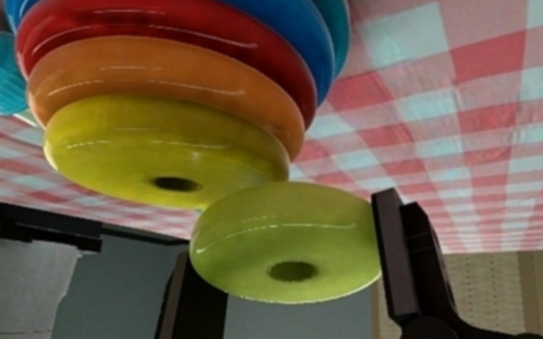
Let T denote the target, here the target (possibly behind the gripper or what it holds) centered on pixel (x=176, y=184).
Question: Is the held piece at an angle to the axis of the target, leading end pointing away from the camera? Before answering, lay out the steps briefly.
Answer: If it were straight, the held piece would be seen about 80° from end-on
It's seen about 60° from end-on
Its back end leans 80 - 60 = 20° towards the camera, so its leading end points away from the camera
Answer: Yes
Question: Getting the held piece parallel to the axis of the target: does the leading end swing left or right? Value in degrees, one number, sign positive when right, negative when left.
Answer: -2
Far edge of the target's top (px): (187, 209)
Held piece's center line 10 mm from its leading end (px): (292, 260)
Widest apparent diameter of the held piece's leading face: 184 px
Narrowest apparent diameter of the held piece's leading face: 94 px
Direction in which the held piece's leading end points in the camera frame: [-0.03, -0.80, 0.60]
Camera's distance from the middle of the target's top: 13.2 cm
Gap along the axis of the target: 14.8 mm
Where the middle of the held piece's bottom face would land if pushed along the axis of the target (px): (294, 193)
